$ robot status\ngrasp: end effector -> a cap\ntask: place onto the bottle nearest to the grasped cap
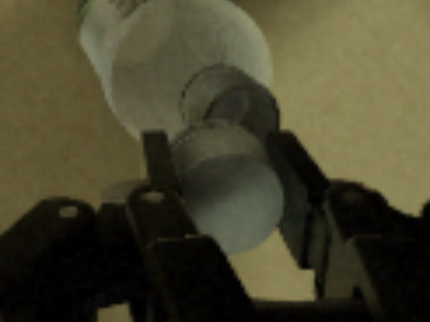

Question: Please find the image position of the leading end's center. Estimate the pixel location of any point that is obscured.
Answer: (212, 171)
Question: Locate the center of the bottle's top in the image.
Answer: (241, 124)
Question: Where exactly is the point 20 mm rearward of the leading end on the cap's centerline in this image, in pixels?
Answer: (226, 200)
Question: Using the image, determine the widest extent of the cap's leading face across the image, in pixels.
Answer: 109 px
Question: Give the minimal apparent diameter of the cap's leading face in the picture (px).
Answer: 100 px
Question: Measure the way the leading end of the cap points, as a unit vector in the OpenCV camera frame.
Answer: [-0.01, -0.25, 0.97]
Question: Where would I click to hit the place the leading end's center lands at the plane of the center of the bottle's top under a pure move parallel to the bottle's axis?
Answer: (207, 164)
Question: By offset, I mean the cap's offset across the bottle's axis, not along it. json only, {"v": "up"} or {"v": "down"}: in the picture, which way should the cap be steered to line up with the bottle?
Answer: {"v": "up"}
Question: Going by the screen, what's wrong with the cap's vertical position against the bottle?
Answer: It's low
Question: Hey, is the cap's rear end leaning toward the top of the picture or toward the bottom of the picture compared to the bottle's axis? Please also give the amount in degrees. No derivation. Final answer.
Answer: Up, 1.8°
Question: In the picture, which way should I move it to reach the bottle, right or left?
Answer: right
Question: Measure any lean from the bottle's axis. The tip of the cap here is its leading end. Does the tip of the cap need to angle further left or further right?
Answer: Further left
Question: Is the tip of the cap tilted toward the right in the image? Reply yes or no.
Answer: yes
